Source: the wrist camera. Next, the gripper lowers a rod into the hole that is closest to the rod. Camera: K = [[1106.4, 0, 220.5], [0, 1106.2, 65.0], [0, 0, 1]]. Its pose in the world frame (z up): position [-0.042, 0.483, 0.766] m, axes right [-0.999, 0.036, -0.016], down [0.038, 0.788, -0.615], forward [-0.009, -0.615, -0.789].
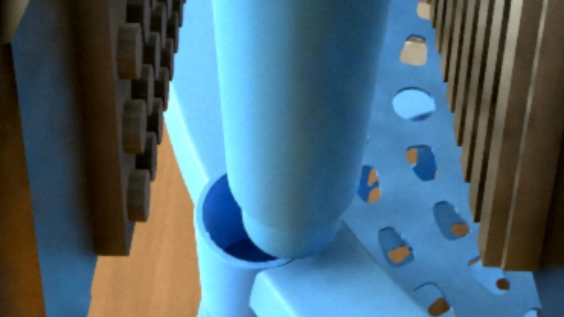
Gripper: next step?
Tilt the rod's top 8° away from the camera, pivoting on its leading end. Shift the rod 5.9 mm left and 2.3 mm away from the camera. Then push it straight in.

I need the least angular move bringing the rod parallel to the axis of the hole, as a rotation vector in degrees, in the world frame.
[8, -2, 0]

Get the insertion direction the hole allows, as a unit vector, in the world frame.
[0.00, 0.00, -1.00]

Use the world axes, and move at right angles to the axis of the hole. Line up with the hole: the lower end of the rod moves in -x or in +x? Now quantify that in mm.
+x, 5.6 mm
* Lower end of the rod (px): (291, 213)
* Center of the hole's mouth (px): (258, 212)
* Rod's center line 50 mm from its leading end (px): (298, 73)
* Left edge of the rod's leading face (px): (242, 211)
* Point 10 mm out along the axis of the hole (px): (258, 182)
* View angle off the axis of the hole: 30°
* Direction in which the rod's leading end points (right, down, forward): [0.04, 0.50, 0.87]
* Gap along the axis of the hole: 3.9 mm
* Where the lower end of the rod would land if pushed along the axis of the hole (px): (290, 225)
